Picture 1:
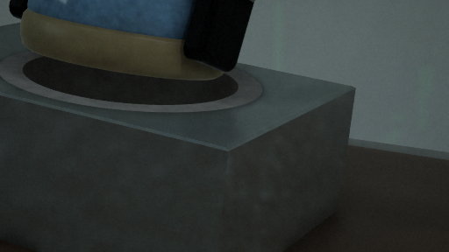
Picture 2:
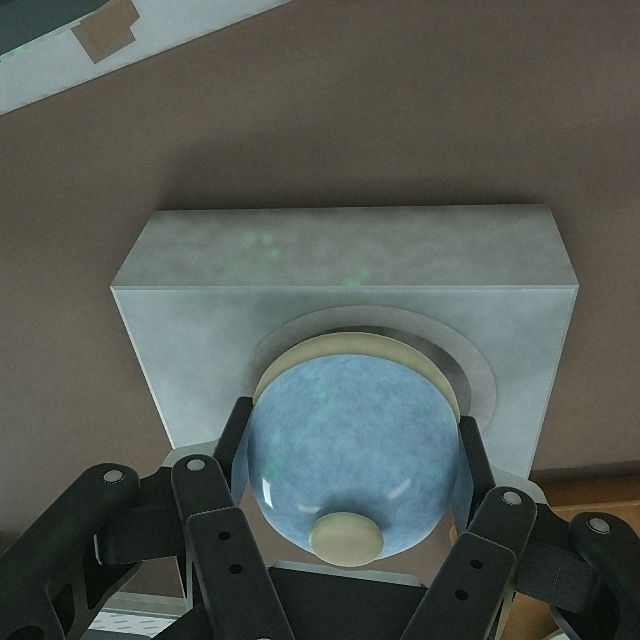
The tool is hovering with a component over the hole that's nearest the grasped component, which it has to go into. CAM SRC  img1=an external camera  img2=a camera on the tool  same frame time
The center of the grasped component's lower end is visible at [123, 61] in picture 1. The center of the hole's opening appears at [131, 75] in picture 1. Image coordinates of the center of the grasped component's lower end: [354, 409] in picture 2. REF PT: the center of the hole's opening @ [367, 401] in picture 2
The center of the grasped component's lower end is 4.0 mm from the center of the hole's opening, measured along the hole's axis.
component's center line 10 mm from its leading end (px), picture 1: [128, 29]
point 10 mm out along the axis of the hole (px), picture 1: [134, 44]
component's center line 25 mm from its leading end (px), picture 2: [350, 468]
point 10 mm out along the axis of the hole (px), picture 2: [365, 425]
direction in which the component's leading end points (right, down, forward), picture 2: [0.10, -0.55, 0.83]
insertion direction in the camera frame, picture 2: [0.10, -0.66, 0.75]
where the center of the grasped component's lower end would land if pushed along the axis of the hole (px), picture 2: [355, 400]
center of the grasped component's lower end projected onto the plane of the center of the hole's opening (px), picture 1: [122, 73]
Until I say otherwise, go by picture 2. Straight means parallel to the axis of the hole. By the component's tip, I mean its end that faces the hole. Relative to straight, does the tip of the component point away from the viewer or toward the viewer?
away
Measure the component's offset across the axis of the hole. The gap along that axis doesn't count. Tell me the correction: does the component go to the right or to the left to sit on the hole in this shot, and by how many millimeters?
To the right, 4 millimeters
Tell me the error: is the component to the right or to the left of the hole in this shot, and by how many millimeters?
To the left, 4 millimeters
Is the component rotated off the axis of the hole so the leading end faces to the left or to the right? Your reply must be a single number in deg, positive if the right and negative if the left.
0
